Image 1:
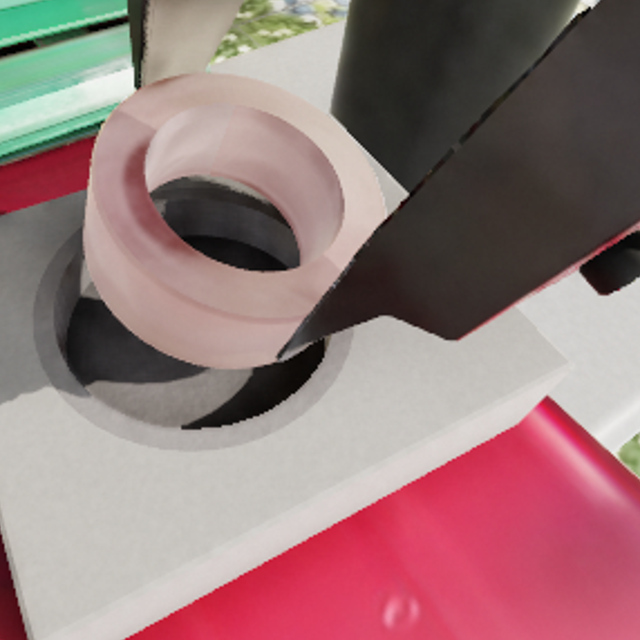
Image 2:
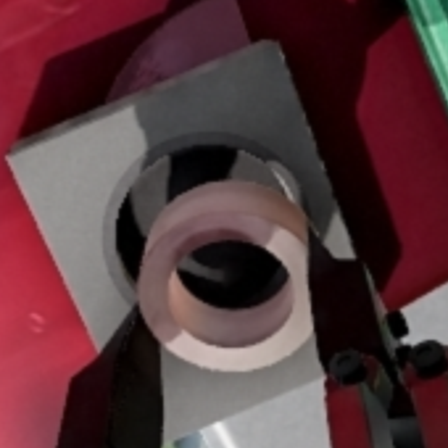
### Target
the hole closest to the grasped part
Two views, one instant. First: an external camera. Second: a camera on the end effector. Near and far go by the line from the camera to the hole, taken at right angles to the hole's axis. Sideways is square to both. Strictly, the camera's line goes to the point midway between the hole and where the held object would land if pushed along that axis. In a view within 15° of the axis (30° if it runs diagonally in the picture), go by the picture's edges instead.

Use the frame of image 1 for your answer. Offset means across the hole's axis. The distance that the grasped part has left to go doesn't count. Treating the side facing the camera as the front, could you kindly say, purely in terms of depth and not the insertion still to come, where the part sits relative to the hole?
Behind it
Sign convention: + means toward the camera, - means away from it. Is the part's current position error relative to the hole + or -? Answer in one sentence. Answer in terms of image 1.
The error is -.
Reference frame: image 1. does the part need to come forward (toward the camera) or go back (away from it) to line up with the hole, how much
forward, 5.2 mm
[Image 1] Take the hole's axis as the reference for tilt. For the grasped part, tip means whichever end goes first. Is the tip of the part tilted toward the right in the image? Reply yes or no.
no
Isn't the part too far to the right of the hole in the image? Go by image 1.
Yes
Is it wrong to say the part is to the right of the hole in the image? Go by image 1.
No
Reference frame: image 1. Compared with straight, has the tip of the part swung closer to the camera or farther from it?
farther
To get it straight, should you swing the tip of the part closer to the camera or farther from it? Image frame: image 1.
closer
